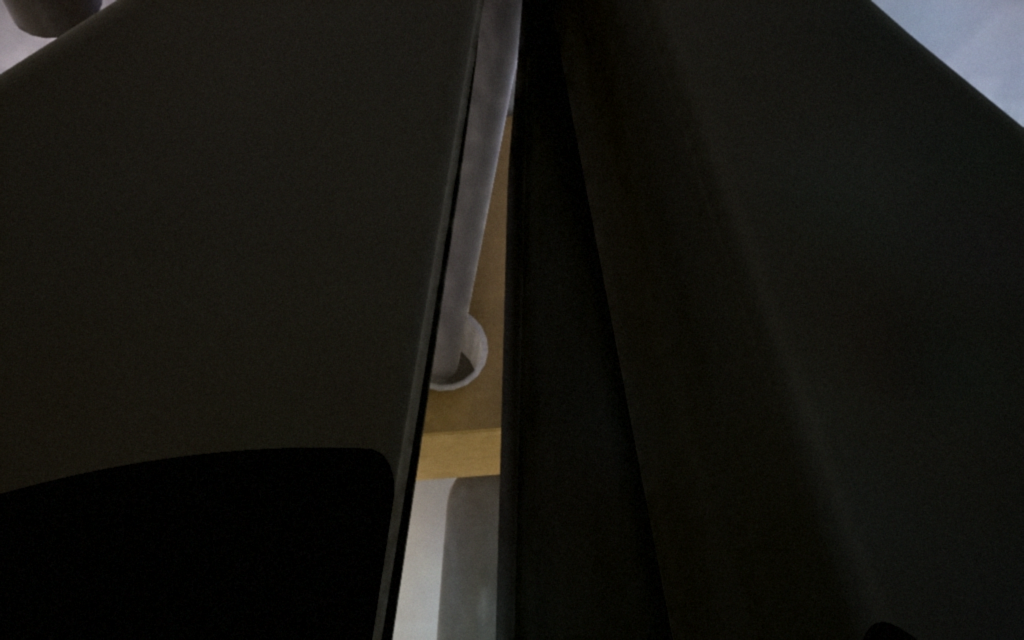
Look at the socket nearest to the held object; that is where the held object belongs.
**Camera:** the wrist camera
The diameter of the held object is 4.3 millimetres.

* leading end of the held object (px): (440, 362)
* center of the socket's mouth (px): (442, 347)
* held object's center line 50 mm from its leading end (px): (474, 140)
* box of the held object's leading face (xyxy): [422, 346, 458, 379]
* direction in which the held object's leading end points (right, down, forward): [-0.11, 0.40, 0.91]
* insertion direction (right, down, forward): [-0.10, 0.38, 0.92]
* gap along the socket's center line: 0.9 mm
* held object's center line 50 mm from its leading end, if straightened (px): (462, 151)
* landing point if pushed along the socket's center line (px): (440, 365)

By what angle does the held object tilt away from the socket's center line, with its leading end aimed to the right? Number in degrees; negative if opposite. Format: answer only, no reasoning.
-1

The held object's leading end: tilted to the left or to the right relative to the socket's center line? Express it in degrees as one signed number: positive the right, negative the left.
-1

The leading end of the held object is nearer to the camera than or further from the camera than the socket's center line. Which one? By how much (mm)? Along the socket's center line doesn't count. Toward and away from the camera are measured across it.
nearer, 2.3 mm

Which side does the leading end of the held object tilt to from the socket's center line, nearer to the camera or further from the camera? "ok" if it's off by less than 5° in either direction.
ok

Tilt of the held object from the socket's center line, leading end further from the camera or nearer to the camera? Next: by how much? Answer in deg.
nearer, 1°
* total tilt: 2°
